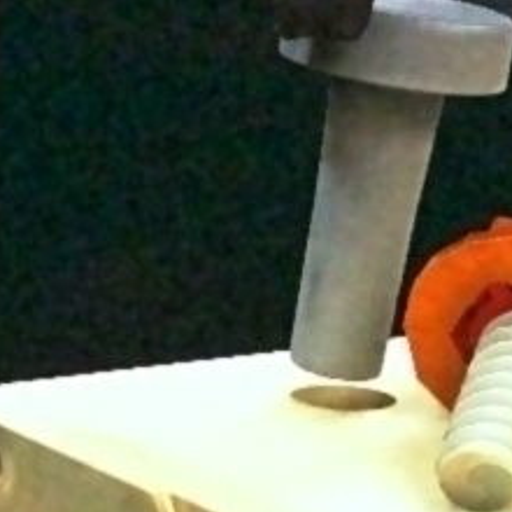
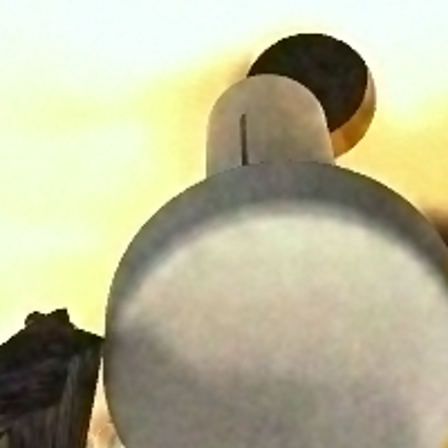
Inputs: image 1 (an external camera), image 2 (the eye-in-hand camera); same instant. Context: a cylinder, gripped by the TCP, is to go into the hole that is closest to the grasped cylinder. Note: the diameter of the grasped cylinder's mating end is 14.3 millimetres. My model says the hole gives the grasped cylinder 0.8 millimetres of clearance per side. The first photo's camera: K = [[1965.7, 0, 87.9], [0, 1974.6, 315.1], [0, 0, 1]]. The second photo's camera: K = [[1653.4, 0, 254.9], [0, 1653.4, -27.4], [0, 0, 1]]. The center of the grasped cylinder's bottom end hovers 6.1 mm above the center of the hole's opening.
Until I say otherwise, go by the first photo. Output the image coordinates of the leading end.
[334, 365]
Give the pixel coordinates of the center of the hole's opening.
[343, 397]
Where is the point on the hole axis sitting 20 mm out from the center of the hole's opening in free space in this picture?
[351, 268]
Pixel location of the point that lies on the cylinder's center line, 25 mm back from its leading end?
[365, 205]
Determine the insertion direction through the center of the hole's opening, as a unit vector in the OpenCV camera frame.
[-0.04, 0.98, 0.20]
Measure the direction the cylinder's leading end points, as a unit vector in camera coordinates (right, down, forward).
[-0.14, 0.95, 0.29]
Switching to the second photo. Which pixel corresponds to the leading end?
[266, 129]
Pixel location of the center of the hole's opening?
[309, 98]
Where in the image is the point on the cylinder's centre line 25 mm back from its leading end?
[275, 224]
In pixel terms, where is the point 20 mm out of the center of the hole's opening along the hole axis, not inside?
[319, 142]
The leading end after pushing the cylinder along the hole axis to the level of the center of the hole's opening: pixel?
[265, 116]
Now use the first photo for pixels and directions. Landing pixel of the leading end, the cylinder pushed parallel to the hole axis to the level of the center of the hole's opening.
[332, 405]
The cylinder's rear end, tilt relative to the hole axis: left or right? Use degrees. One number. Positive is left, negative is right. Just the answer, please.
-7
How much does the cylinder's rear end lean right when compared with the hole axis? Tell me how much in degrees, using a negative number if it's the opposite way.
7
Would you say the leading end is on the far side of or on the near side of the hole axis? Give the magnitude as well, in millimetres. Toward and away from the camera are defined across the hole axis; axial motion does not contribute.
6 mm to the near side
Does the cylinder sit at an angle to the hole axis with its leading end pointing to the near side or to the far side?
Far side
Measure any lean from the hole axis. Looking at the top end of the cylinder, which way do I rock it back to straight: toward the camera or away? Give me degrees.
Away from the camera, 5°
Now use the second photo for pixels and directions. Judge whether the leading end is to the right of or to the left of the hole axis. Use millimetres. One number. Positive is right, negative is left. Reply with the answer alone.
-5
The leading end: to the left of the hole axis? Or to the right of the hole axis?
Left
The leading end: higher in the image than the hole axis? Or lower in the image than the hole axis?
Lower
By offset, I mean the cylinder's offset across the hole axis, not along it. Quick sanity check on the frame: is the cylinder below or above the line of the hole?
Below
